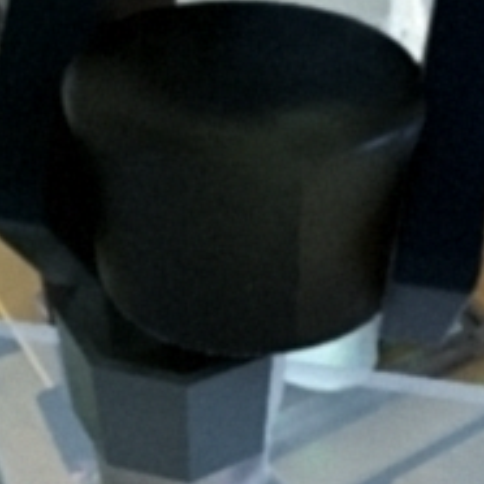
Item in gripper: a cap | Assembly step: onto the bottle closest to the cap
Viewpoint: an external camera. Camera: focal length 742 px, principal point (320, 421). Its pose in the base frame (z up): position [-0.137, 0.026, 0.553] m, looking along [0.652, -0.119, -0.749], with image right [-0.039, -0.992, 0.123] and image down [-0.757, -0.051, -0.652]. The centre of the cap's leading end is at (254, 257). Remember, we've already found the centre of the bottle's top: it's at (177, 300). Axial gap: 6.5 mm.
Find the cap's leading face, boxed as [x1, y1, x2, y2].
[101, 177, 401, 362]
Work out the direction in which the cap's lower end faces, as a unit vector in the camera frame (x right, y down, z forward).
[-0.06, 0.66, 0.75]
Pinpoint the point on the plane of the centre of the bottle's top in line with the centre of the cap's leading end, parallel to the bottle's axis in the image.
(250, 305)
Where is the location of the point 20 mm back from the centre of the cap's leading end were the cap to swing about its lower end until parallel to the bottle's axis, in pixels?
(267, 61)
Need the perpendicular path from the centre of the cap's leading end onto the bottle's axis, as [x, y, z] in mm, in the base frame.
[0.1, 8.0, 0.0]
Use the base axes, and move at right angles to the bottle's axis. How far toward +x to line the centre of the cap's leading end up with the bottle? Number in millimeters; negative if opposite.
0.1
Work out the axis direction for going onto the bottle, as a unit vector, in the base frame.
[0.00, 0.00, -1.00]
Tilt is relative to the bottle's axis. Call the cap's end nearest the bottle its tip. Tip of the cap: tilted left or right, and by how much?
Right by 3°
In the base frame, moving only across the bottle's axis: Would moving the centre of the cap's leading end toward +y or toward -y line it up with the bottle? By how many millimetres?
+y, 8.0 mm
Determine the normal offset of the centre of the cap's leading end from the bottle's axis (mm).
8.0 mm
